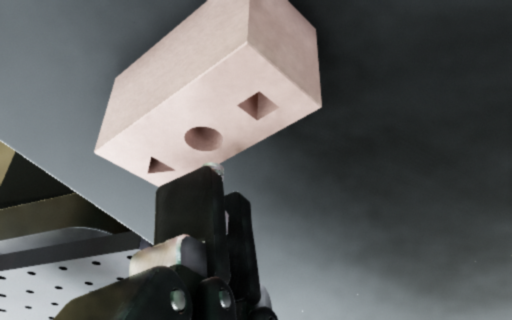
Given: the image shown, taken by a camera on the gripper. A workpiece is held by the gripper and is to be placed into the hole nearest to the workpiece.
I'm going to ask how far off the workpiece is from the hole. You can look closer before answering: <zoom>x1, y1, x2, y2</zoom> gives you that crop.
<zoom>160, 100, 280, 220</zoom>
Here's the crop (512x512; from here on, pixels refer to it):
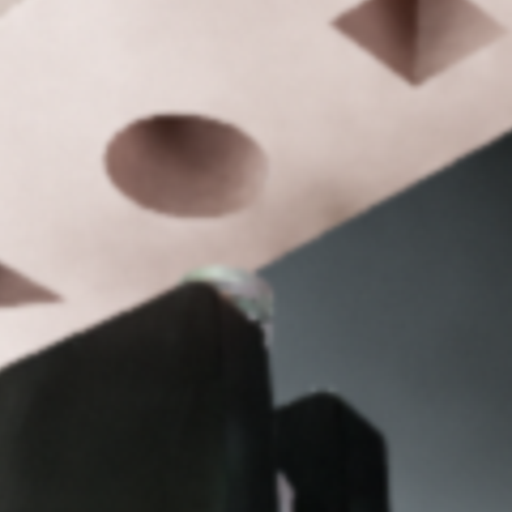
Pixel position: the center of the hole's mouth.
(187, 167)
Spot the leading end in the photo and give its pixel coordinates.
(224, 292)
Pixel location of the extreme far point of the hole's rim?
(182, 218)
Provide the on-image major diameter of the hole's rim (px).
169
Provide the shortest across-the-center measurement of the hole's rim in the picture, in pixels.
105
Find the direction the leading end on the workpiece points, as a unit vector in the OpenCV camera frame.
[0.02, -0.84, 0.55]
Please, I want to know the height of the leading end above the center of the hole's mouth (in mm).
7.1
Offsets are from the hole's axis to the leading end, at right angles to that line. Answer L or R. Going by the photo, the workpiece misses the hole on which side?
R
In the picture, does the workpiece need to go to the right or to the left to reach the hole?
It needs to go to the left.
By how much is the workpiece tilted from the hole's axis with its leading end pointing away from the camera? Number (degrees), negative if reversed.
-3
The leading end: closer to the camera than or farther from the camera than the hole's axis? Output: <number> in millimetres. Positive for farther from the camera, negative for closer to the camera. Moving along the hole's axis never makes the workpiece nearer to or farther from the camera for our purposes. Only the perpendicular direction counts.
6.3
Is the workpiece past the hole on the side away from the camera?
Yes
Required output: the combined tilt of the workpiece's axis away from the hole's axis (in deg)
3
